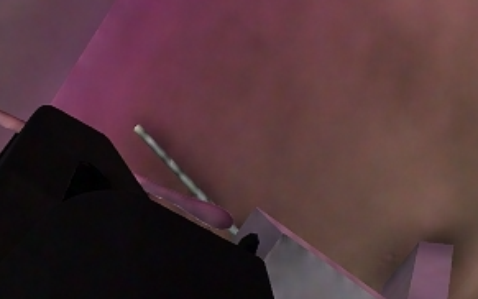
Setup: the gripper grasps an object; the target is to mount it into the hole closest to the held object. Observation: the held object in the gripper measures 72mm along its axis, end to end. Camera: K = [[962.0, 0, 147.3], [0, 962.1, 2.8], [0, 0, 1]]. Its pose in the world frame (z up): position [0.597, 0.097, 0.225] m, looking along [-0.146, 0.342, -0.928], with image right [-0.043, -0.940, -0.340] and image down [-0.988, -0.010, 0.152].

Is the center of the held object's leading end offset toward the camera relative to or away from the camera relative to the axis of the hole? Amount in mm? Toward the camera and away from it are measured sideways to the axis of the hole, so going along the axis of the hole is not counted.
away, 9.2 mm
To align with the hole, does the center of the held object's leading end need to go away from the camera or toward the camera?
toward
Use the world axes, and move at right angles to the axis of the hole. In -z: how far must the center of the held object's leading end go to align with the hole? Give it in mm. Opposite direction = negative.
-8.4
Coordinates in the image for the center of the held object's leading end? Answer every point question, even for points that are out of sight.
[231, 224]
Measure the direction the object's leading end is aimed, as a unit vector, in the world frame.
[-0.54, -0.56, -0.64]
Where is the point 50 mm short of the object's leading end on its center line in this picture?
[16, 125]
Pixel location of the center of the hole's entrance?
[244, 251]
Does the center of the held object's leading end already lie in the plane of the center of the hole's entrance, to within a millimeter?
yes
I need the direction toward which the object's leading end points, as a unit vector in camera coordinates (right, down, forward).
[0.76, 0.44, 0.48]
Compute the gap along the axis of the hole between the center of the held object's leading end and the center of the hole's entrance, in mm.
0.4 mm
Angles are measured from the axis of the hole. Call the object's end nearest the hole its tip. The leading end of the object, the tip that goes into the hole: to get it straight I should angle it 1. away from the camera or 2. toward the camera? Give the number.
2
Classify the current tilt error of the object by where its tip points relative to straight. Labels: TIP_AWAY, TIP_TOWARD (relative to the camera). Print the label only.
TIP_AWAY
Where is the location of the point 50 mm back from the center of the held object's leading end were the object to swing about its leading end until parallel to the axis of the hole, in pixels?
[22, 78]
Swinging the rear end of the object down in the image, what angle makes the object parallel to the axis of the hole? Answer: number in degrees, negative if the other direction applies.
-8
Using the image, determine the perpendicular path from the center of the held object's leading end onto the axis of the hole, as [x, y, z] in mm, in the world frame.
[-1.3, -4.4, 8.4]
